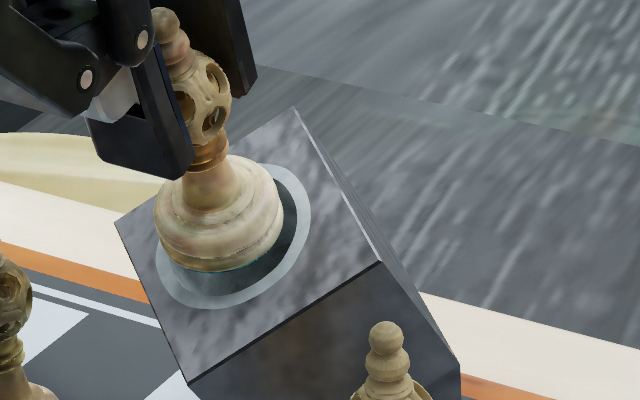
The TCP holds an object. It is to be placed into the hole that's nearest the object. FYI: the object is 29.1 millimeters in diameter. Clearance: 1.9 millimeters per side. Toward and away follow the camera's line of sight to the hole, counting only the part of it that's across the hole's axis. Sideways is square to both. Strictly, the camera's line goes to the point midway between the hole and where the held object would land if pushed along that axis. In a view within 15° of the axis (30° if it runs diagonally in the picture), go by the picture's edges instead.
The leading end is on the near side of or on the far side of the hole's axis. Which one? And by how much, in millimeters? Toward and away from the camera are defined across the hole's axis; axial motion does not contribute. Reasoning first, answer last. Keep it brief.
Leading end at (223, 227), hole at (232, 234)
Gap along the axis ≈ 5.4 mm
Pushed straight in, it lands at (233, 239)
Its miss has a component of 4.6 px to the near side
Scale that way ≈ 3.17 px/mm
Offset = 4.6 / 3.17 = 1.5 mm
Final answer: near side, 1.5 mm
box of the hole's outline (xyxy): [169, 175, 297, 295]
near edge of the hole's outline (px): (267, 275)
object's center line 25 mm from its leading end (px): (200, 154)
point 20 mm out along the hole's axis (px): (193, 188)
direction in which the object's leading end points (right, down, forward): [0.17, 0.66, 0.73]
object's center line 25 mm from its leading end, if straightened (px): (173, 168)
